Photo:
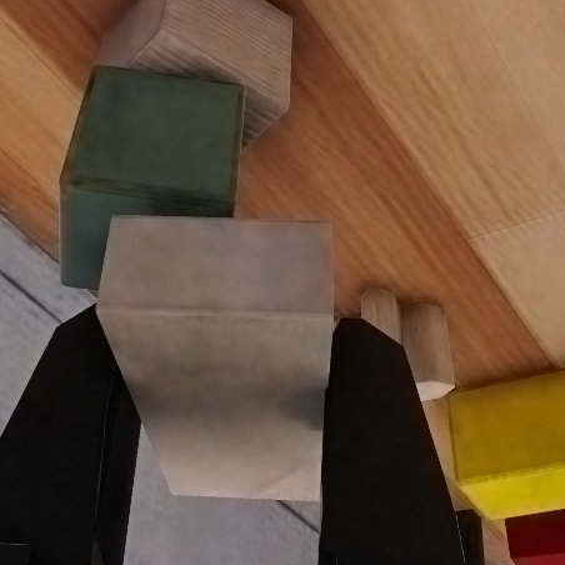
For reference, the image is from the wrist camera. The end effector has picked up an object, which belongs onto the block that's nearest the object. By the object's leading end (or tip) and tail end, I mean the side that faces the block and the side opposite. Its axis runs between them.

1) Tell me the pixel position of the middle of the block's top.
x=142, y=249

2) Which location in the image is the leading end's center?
x=237, y=344

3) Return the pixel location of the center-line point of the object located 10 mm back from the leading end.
x=234, y=404

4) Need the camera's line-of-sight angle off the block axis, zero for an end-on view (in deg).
54

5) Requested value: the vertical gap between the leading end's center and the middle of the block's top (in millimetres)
8.5

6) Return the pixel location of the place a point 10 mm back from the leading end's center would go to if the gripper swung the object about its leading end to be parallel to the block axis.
x=233, y=400

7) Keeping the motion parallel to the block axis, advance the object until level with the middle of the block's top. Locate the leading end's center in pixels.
x=241, y=300

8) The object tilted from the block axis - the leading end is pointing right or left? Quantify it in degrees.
1° left

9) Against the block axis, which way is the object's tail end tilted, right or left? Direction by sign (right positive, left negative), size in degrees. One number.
1

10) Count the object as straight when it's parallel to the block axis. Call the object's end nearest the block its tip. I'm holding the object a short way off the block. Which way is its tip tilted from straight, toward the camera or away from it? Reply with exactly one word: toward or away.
toward

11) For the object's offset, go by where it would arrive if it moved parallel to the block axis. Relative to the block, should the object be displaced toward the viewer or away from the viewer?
Toward the viewer

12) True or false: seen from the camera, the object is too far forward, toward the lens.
False

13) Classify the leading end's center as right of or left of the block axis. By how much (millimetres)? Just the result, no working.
18.3 mm right

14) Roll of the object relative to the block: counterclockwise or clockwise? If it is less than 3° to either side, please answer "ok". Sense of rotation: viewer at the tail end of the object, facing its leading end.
Counterclockwise

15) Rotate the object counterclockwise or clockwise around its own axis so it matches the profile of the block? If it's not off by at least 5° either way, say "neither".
Clockwise
